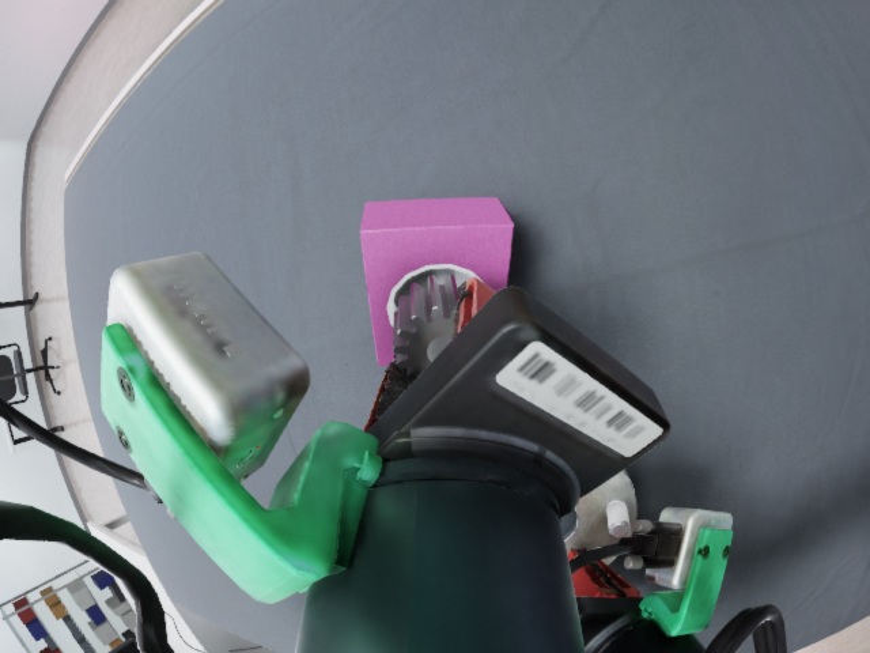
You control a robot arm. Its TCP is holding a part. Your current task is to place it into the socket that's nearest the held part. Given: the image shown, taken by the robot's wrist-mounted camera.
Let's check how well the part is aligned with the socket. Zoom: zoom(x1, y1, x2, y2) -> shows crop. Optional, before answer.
zoom(360, 210, 520, 370)
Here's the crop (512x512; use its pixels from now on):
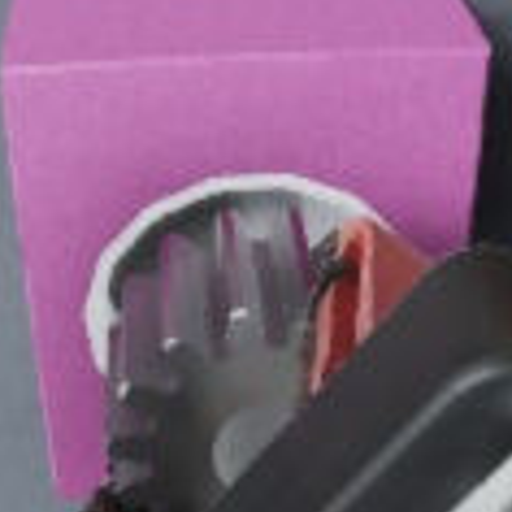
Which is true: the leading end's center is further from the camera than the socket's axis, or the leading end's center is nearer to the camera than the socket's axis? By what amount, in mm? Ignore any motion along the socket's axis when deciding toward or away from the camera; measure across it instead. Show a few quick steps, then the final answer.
Leading end at (259,337), socket at (252,316)
Gap along the axis ≈ 12.5 mm
Pushed straight in, it lands at (251,284)
Its miss has a component of 31.9 px nearer to the camera
Scale that way ≈ 5.34 px/mm
Offset = 31.9 / 5.34 = 6.0 mm
So: 6.0 mm nearer
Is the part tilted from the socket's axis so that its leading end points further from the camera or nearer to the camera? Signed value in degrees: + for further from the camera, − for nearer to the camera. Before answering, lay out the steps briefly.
Leading end at (259,337)
20 mm back along its center line: (272,425)
If it were straight, that would be at (275,434)
The difference has a component of 8.8 px nearer to the camera
At about 5.73 px/mm, that's 8.8 / 5.73 = 1.5 mm
Its tail end leans asin(1.5 / 20) = 4° that way, so its leading end points further from the camera
So: 4
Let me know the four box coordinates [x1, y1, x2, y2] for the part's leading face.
[108, 204, 407, 454]
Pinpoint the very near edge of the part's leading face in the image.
(238,204)
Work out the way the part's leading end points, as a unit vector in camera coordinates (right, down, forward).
[-0.07, -0.58, 0.81]
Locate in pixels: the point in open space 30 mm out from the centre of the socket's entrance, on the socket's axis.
(274,454)
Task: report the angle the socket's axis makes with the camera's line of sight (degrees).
38
